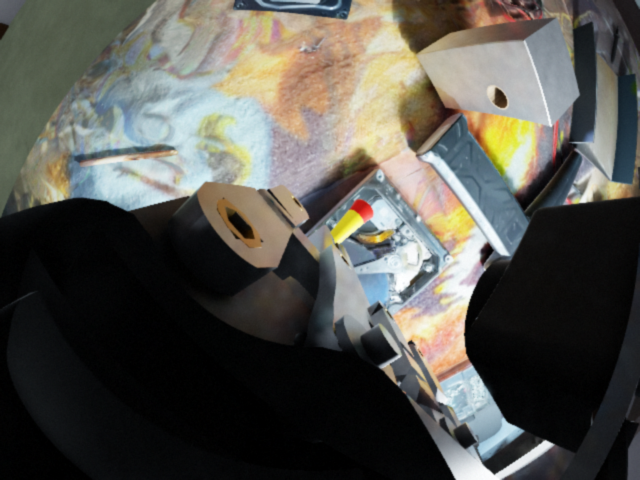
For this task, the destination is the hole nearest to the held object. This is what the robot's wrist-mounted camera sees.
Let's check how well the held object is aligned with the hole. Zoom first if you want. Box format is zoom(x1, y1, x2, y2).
zoom(280, 0, 570, 290)
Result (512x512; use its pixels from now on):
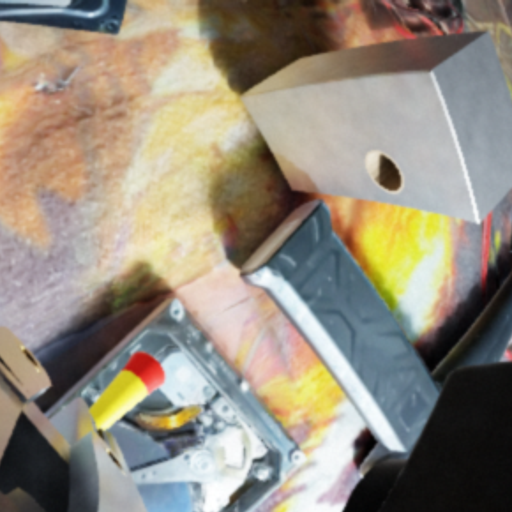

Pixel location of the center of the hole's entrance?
(384, 172)

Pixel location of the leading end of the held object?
(151, 365)

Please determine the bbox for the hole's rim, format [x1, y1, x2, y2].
[367, 152, 401, 191]

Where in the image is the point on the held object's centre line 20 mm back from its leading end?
(110, 407)

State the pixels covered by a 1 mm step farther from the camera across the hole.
1.6

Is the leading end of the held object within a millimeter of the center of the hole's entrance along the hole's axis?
No

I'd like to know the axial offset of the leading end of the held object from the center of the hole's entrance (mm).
116.3 mm

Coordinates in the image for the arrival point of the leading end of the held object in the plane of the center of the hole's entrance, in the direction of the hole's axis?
(384, 173)

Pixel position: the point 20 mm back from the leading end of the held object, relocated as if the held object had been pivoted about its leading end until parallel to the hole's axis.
(102, 405)

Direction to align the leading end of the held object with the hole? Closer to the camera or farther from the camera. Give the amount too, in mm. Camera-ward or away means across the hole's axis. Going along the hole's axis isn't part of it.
Closer, 0.1 mm

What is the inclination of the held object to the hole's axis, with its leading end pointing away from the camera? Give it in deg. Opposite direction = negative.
26.0

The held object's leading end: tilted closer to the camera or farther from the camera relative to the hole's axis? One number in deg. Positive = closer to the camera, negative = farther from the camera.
-26.0

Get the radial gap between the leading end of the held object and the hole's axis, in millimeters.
0.4 mm
